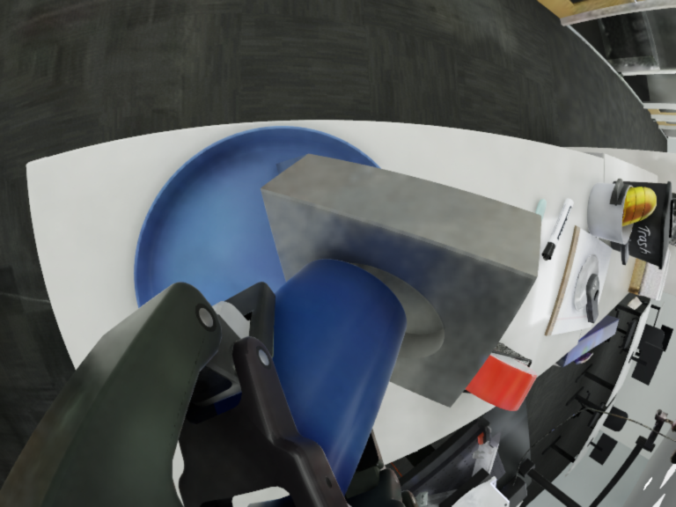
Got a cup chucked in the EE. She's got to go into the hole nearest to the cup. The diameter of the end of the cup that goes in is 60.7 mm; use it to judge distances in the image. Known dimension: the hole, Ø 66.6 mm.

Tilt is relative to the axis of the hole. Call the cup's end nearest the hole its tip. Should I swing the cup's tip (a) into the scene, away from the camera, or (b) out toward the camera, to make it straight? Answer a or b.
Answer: b
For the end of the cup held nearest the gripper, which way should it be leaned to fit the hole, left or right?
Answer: left
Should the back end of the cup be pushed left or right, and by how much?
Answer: Left, 2°
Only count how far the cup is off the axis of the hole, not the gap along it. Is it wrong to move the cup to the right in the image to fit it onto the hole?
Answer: No
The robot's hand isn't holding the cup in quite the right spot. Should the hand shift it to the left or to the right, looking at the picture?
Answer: It should shift it to the right.
